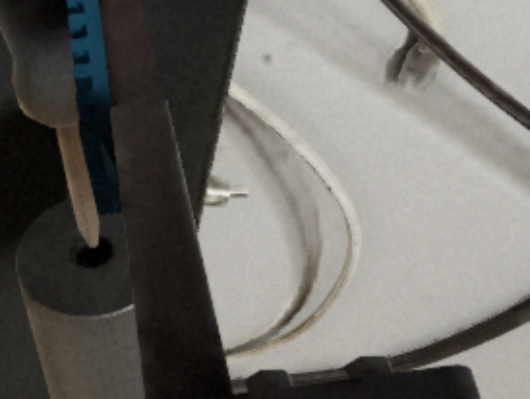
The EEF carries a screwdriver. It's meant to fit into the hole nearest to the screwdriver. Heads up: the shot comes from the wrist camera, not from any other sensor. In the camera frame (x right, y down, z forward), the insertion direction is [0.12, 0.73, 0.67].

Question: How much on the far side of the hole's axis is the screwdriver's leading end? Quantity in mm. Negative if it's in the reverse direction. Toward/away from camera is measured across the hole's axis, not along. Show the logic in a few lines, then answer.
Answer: Leading end at [93, 245], hole at [92, 251]
Gap along the axis ≈ 4.7 mm
Pushed straight in, it lands at [96, 260]
Its miss has a component of 9.5 px closer to the camera
Scale that way ≈ 4.15 px/mm
Offset = 9.5 / 4.15 = 2.3 mm
So: -2.3
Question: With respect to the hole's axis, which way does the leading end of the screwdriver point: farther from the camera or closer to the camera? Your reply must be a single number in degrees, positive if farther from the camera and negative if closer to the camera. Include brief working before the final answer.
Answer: Leading end at [93, 245]
50 mm back along its center line: [49, 47]
If it were straight, that would be at [54, 41]
The difference has a component of 4.6 px closer to the camera
At about 4.13 px/mm, that's 4.6 / 4.13 = 1.1 mm
Its rear end leans asin(1.1 / 50) = 1° that way, so its leading end points farther from the camera
So: 1
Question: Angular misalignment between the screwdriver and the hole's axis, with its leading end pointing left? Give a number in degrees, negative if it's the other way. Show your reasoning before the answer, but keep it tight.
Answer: Leading end at [93, 245]
50 mm back along its center line: [49, 47]
If it were straight, that would be at [54, 41]
The difference has a component of 5.7 px left
At about 6.45 px/mm, that's 5.7 / 6.45 = 0.9 mm
Its rear end leans asin(0.9 / 50) = 1° that way, so its leading end points right
So: -1
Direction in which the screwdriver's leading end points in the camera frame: [0.13, 0.71, 0.69]
